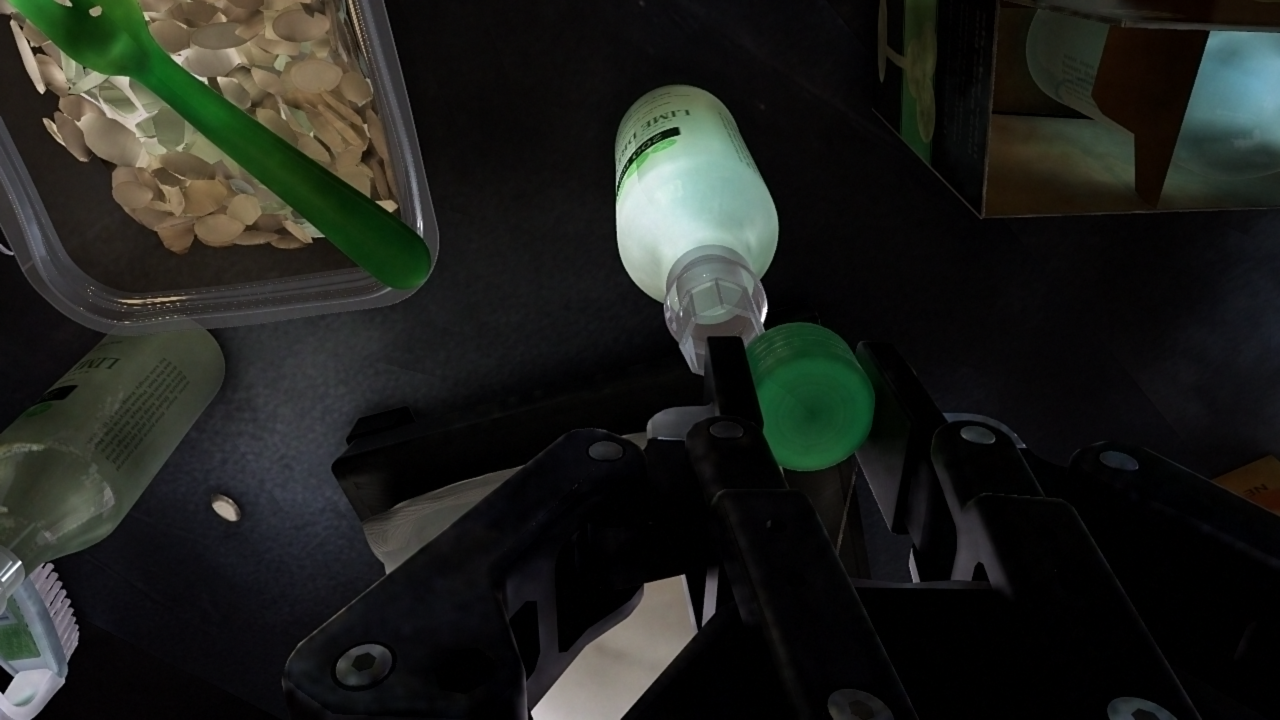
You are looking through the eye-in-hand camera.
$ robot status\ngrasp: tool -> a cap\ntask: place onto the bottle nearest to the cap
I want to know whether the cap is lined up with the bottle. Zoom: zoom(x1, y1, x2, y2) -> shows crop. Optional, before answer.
zoom(550, 180, 910, 540)
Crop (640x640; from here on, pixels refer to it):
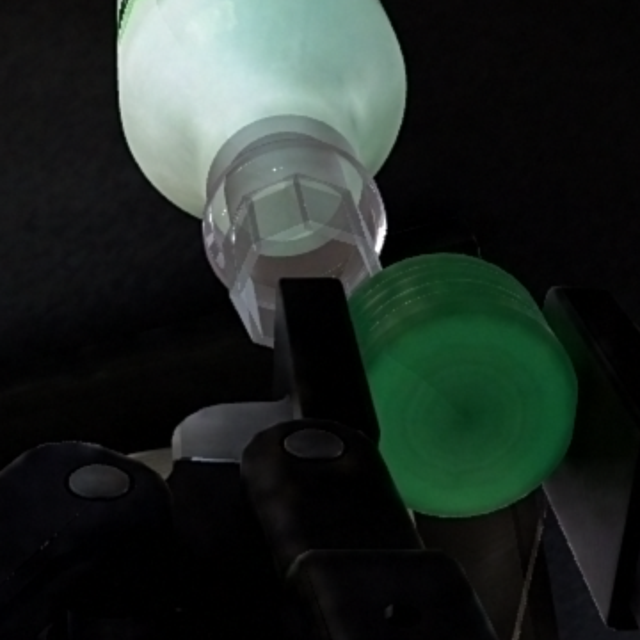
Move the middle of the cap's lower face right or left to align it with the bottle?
left
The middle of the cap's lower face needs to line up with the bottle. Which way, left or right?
left
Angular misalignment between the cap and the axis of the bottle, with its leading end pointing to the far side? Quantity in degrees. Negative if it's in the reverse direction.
+10
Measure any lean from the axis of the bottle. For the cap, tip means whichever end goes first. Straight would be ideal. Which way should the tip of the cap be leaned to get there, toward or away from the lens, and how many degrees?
Toward the lens, 10°
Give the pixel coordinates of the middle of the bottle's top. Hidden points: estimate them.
[309, 291]
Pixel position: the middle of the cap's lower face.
[433, 352]
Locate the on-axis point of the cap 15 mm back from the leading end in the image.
[458, 405]
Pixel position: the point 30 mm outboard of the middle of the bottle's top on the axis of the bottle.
[340, 423]
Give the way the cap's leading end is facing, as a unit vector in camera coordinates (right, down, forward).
[0.00, -0.35, 0.93]
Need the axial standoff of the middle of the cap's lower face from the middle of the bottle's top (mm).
20 mm
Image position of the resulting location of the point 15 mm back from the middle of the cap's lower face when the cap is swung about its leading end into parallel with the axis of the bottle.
[459, 426]
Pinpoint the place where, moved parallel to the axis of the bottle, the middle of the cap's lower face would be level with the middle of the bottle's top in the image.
[402, 268]
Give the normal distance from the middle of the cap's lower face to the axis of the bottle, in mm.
12 mm
